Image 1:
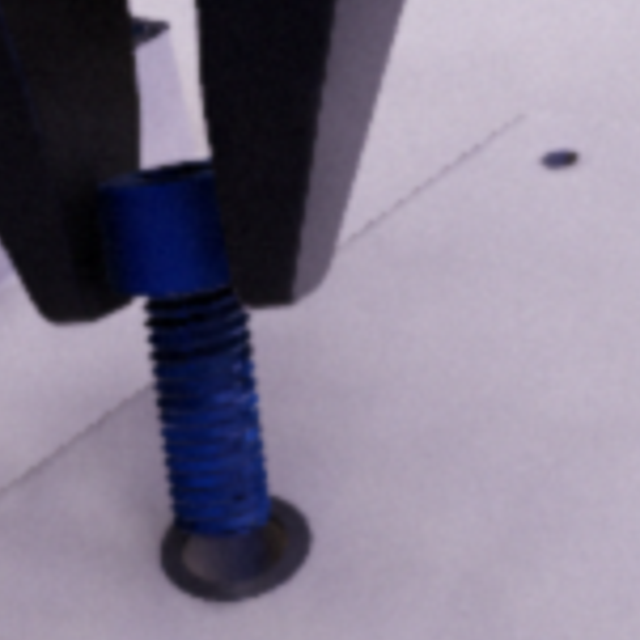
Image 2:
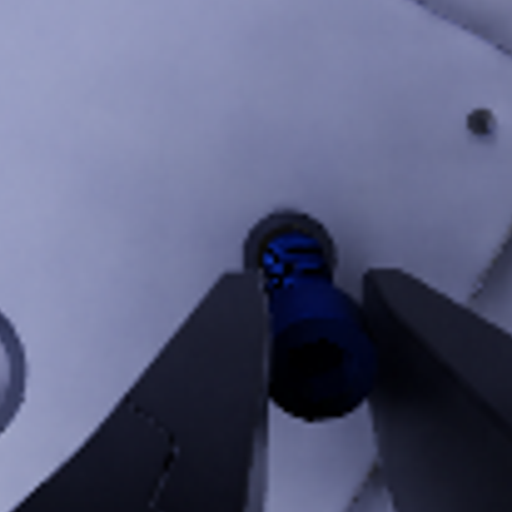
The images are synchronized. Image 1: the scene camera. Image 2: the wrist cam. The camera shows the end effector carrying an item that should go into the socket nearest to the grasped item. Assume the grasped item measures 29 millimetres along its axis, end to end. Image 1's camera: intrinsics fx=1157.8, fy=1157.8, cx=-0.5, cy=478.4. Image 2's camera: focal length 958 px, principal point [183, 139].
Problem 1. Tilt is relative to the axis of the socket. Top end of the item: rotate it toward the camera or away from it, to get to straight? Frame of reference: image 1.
Toward
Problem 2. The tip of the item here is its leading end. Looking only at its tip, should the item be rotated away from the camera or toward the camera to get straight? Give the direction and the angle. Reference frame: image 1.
Away from the camera, 21°
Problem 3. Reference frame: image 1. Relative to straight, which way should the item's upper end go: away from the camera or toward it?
Its upper end should go toward the camera.
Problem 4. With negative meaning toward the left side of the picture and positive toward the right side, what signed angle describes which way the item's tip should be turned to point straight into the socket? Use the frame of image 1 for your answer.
+6°
